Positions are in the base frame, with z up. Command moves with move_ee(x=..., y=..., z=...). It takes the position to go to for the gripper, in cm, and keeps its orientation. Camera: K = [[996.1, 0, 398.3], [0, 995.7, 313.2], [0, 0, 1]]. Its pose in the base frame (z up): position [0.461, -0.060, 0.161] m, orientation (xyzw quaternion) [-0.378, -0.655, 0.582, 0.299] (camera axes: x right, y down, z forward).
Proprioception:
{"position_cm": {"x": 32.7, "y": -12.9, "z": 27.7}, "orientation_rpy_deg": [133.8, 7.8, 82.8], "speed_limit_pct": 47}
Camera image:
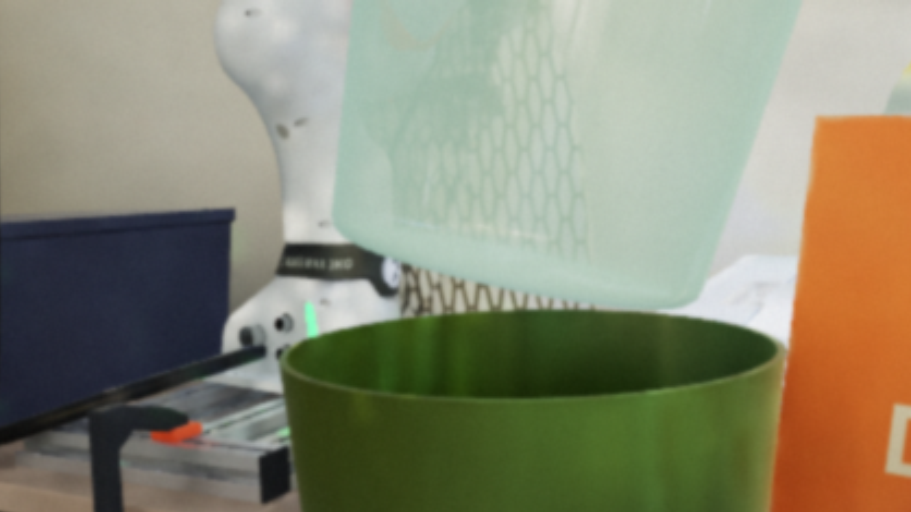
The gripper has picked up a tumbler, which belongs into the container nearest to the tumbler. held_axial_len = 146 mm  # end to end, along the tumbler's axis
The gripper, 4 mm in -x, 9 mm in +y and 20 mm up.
move_ee(x=32.3, y=-12.0, z=29.7)
